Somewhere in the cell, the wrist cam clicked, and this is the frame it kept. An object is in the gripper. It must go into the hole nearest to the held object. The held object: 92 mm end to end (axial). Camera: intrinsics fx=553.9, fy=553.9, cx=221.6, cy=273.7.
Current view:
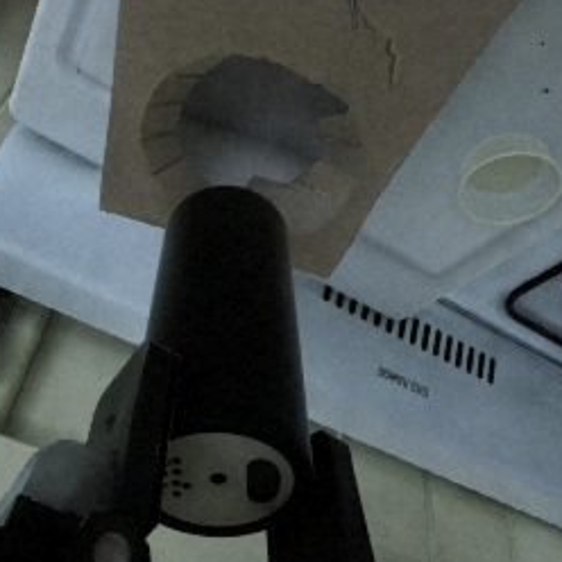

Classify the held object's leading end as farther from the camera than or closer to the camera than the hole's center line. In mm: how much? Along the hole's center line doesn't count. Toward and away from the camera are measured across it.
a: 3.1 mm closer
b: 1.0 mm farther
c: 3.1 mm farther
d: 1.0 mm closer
c
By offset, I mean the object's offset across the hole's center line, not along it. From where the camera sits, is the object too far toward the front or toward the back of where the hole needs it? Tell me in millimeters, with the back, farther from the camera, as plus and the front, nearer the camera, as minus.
+3.1 mm
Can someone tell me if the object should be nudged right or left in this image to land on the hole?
It should be nudged right.
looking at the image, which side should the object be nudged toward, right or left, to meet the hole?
right
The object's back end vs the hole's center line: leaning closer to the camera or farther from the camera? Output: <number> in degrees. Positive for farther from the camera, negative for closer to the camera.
-18
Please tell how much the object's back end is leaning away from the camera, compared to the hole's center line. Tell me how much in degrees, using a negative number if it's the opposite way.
-18
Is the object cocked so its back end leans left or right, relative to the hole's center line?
Right
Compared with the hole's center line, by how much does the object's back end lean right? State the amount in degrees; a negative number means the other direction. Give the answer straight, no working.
6
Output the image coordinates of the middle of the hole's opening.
(250, 158)
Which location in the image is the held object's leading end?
(226, 240)
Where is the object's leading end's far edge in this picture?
(216, 290)
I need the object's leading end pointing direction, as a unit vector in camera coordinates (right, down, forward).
[0.03, -0.56, 0.83]
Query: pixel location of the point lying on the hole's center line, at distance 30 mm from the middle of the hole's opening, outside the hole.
(237, 214)
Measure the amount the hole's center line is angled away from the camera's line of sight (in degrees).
39
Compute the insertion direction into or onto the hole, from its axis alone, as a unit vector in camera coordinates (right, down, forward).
[0.18, -0.76, 0.62]
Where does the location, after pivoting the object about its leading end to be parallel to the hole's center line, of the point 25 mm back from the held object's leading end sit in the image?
(211, 300)
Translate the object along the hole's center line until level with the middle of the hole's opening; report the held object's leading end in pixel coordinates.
(244, 163)
